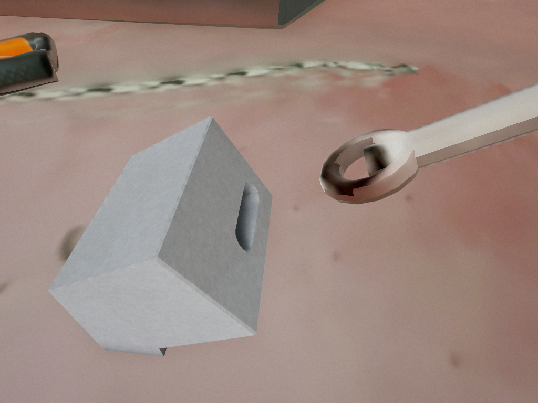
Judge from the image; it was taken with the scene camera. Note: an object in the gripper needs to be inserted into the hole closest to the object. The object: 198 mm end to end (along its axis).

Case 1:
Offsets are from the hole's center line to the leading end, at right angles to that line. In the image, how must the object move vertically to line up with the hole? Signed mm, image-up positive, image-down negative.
-3 mm
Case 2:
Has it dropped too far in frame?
No
